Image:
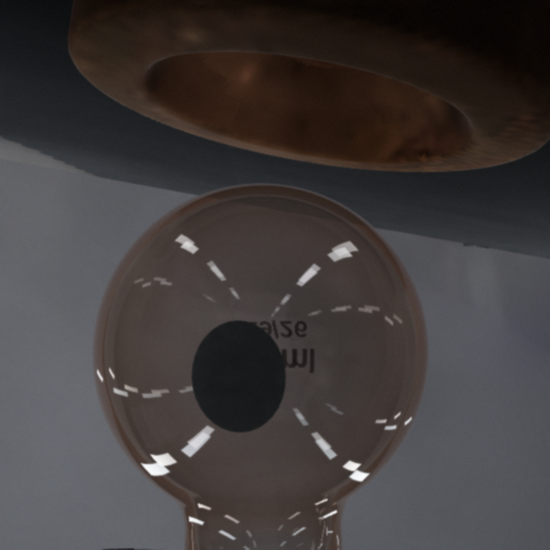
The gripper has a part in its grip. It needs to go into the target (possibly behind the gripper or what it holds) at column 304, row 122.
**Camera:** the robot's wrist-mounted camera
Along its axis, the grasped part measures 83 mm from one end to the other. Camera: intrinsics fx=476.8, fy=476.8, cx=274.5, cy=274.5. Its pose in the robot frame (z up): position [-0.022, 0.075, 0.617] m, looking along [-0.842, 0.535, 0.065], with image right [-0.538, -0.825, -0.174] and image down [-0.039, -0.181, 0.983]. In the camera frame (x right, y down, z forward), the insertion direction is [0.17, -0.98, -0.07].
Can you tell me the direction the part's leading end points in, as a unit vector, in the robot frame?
[-0.07, 0.26, -0.96]
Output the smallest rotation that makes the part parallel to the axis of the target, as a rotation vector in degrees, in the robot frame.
[-15, -4, 0]
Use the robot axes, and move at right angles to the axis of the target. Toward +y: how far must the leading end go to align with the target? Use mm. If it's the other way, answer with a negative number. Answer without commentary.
-0.6
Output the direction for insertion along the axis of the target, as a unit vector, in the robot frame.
[0.00, 0.00, -1.00]
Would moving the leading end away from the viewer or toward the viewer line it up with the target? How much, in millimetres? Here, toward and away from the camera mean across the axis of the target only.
6.9 mm away
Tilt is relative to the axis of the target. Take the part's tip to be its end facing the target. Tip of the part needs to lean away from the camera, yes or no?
No
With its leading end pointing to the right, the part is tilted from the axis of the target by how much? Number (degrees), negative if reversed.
-10
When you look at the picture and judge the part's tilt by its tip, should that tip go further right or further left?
The tip should go further right.
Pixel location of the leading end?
(260, 191)
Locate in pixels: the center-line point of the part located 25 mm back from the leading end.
(262, 343)
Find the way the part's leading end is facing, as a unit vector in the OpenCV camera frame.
[-0.01, -0.99, 0.14]
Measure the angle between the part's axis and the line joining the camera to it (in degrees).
72
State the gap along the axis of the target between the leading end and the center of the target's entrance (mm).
14.1
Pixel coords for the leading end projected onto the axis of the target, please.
(290, 200)
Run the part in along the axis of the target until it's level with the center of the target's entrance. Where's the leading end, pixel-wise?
(275, 106)
